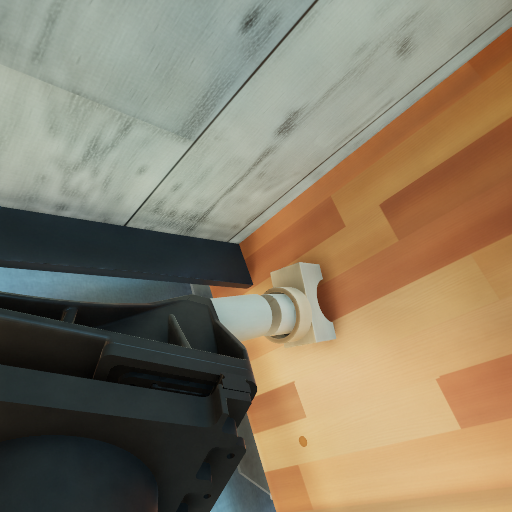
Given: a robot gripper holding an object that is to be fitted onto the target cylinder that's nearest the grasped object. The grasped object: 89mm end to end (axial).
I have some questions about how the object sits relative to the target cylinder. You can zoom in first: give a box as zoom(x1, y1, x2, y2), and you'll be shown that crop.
zoom(200, 270, 310, 380)
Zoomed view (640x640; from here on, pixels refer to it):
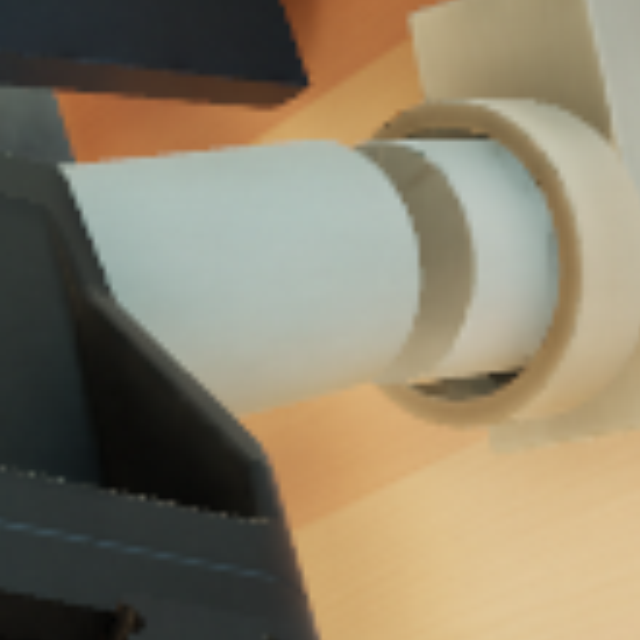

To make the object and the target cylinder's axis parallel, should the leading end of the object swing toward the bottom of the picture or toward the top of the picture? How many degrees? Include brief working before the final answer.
Leading end at (323, 264)
20 mm back along its center line: (203, 285)
If it were straight, that would be at (199, 272)
The difference has a component of 13.2 px toward the bottom of the picture
At about 9.4 px/mm, that's 13.2 / 9.4 = 1.4 mm
Its tail end leans asin(1.4 / 20) = 4° that way, so its leading end points toward the top of the picture
Answer: 4° down

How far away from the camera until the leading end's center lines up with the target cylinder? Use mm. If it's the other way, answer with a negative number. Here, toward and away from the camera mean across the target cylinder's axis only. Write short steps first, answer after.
Leading end at (323, 264), target cylinder at (379, 261)
Gap along the axis ≈ 9.4 mm
Pushed straight on, it lands at (376, 260)
Its miss has a component of 3.5 px further from the camera
Scale that way ≈ 6.4 px/mm
Offset = 3.5 / 6.4 = 0.5 mm
Answer: -0.5

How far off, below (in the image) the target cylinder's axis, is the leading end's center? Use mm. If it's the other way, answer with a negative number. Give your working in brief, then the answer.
Leading end at (323, 264), target cylinder at (379, 261)
Gap along the axis ≈ 9.4 mm
Pushed straight on, it lands at (376, 260)
Its miss has a component of 1.7 px toward the top of the picture
Scale that way ≈ 8.55 px/mm
Offset = 1.7 / 8.55 = 0.2 mm
Answer: -0.2
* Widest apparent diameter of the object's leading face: 252 px
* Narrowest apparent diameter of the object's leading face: 187 px
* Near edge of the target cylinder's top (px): (476, 255)
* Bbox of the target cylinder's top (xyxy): [290, 139, 476, 385]
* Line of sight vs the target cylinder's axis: 41°
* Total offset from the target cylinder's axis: 0.6 mm
